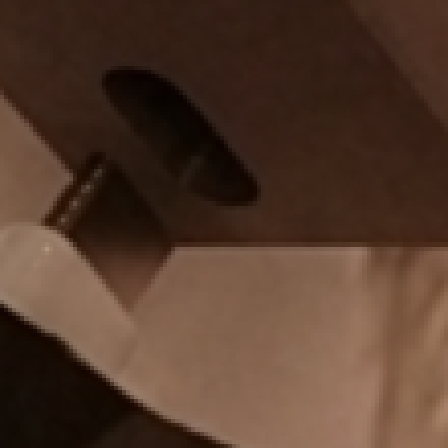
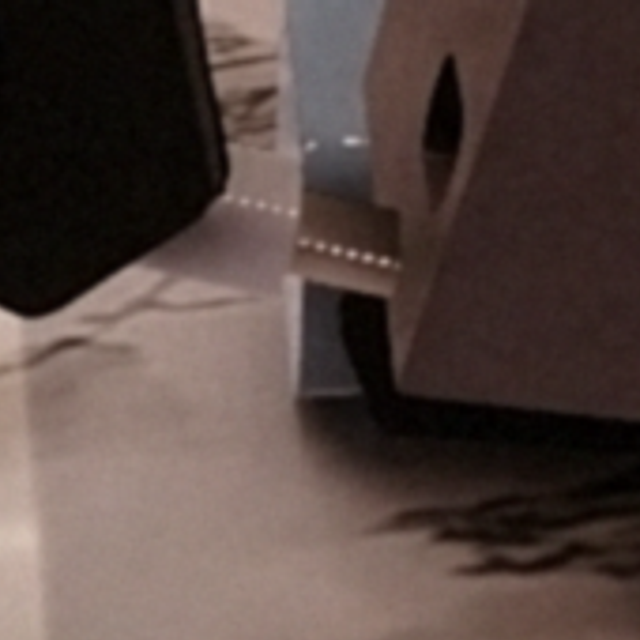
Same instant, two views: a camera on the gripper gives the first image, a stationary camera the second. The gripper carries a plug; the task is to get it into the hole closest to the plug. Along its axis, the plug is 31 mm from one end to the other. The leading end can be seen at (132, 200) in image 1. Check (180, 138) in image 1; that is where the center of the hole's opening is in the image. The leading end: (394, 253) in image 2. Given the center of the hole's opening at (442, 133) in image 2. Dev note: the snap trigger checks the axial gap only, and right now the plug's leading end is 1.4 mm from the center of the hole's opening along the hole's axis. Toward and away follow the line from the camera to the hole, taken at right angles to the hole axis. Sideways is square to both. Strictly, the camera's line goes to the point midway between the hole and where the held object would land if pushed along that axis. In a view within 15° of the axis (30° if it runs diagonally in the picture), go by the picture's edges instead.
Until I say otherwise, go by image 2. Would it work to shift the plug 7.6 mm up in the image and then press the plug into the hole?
Not yet. Tilt the plug's back end 6° down in the image, pivoting on its leading end. Then make that move, and slide it straight in.
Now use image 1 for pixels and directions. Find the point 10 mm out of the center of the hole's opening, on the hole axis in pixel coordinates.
(92, 270)
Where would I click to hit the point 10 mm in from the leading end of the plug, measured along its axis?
(49, 322)
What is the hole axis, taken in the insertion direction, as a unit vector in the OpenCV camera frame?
[0.52, -0.68, 0.52]
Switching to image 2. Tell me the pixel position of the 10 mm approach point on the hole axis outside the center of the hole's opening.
(287, 116)
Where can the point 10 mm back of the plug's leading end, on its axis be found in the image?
(247, 219)
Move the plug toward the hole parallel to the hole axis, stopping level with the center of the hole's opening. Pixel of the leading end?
(416, 256)
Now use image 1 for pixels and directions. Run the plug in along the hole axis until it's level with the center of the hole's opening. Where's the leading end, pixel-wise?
(144, 183)
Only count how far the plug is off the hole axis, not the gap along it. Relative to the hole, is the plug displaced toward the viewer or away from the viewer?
Away from the viewer
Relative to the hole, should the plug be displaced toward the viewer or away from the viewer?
Toward the viewer
